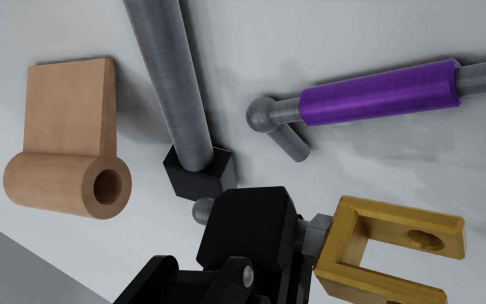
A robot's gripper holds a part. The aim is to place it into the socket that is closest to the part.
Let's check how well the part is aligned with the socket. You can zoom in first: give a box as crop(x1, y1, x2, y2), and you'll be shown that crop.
crop(50, 130, 210, 290)
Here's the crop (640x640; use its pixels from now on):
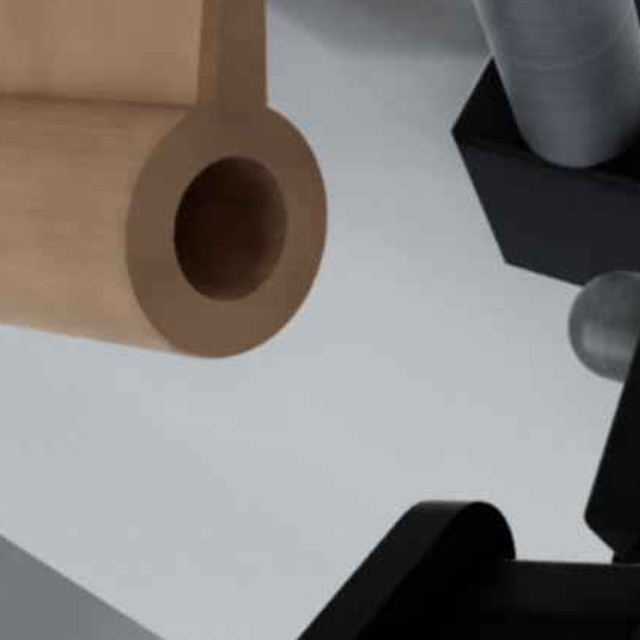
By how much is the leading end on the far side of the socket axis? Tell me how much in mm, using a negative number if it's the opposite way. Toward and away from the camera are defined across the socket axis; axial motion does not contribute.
-0.3
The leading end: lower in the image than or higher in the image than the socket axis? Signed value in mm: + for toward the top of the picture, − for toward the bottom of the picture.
-3.0
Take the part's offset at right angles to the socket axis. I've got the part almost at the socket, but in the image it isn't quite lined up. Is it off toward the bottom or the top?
bottom
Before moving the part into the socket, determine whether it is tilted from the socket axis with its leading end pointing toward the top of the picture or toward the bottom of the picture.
up
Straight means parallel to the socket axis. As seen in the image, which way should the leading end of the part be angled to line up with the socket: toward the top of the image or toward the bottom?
bottom
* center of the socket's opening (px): (232, 228)
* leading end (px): (581, 315)
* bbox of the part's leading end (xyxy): [551, 272, 610, 359]
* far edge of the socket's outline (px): (286, 236)
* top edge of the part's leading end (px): (590, 271)
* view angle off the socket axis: 42°
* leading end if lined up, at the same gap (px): (590, 269)
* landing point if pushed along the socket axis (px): (223, 268)
